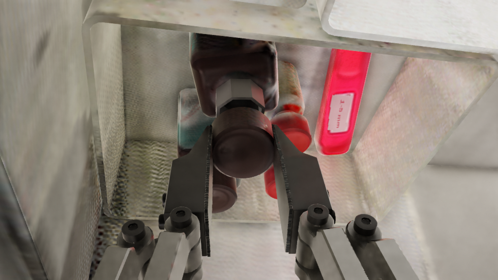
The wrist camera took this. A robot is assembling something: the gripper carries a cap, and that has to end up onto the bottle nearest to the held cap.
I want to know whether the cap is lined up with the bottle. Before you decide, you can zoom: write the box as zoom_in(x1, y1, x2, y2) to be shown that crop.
zoom_in(190, 70, 300, 180)
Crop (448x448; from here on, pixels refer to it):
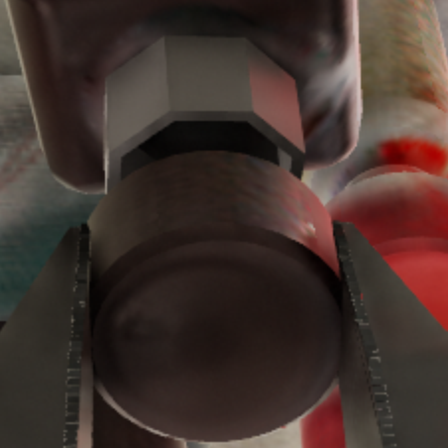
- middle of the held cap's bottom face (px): (209, 258)
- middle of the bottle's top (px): (205, 182)
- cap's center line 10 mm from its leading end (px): (213, 315)
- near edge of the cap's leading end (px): (199, 146)
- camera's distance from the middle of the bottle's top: 18.7 cm
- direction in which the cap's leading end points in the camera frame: [-0.06, -0.58, 0.81]
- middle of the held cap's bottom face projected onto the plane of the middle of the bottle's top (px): (203, 196)
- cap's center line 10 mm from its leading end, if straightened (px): (215, 332)

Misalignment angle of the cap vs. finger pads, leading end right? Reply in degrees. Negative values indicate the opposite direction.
0

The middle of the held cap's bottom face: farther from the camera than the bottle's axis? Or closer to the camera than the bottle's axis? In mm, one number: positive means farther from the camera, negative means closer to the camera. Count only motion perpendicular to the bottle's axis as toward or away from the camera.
2

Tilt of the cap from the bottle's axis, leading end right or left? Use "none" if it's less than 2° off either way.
none

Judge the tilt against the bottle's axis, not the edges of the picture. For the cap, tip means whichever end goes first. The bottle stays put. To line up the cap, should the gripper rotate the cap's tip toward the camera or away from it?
Rotate the tip 14° toward the camera.

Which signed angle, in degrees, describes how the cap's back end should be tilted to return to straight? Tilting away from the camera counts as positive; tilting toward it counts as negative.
+14°
